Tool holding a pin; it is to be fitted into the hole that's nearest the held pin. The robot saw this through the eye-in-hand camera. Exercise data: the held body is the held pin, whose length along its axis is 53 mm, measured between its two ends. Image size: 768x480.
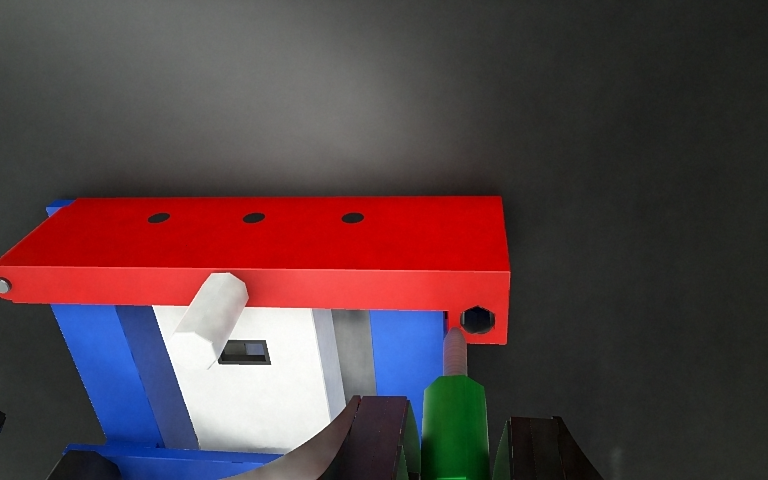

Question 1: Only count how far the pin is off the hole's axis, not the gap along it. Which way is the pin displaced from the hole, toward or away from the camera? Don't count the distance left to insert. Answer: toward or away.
away
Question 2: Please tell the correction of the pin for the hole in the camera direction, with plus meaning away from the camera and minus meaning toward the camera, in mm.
-2.7 mm
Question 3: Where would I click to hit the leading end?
(454, 330)
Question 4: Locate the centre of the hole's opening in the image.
(477, 321)
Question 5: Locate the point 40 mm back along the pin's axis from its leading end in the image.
(455, 449)
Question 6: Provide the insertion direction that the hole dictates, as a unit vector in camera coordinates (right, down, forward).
[0.11, -0.51, 0.85]
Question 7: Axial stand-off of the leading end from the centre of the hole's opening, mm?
0.6 mm
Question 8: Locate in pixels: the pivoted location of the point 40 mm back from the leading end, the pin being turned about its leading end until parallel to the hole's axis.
(453, 448)
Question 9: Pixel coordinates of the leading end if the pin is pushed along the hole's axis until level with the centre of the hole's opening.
(454, 328)
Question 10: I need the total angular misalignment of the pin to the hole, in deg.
0.8°
